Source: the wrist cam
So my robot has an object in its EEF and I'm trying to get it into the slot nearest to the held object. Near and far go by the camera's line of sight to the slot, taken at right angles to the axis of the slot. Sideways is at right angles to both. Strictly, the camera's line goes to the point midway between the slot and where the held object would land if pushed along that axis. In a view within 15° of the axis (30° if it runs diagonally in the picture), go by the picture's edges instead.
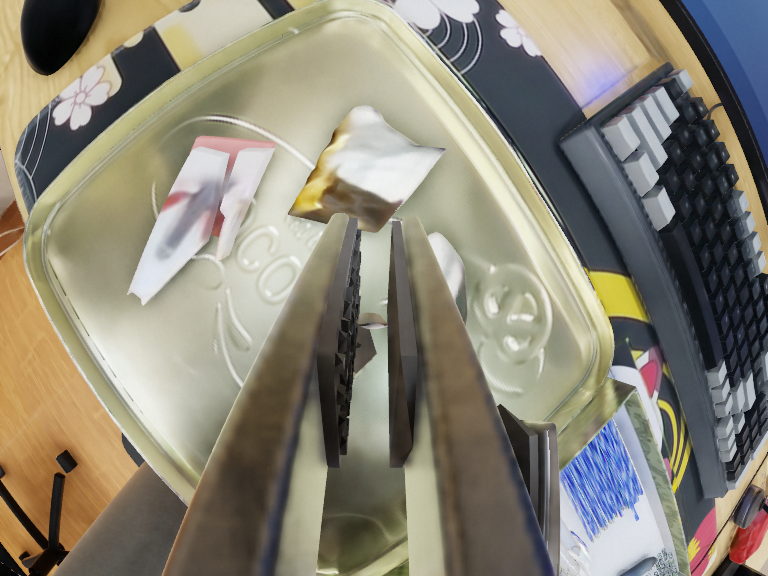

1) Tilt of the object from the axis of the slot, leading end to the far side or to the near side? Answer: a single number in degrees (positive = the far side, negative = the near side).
28.0
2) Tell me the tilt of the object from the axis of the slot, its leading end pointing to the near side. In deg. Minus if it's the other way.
-28.0
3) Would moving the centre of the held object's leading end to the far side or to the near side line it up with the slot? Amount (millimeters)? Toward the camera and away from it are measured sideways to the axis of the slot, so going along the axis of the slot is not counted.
Near side, 4.0 mm
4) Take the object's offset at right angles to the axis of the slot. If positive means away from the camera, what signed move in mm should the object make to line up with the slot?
-4.0 mm
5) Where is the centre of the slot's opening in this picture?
(348, 345)
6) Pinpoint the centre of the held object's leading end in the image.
(366, 316)
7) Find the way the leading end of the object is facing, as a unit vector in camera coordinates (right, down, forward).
[-0.16, -0.07, 0.98]
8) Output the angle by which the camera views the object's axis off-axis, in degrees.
10.5 degrees
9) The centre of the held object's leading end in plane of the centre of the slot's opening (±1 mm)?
No
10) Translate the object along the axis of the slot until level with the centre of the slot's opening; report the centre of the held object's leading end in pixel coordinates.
(355, 334)
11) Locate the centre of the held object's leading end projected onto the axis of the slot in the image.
(358, 327)
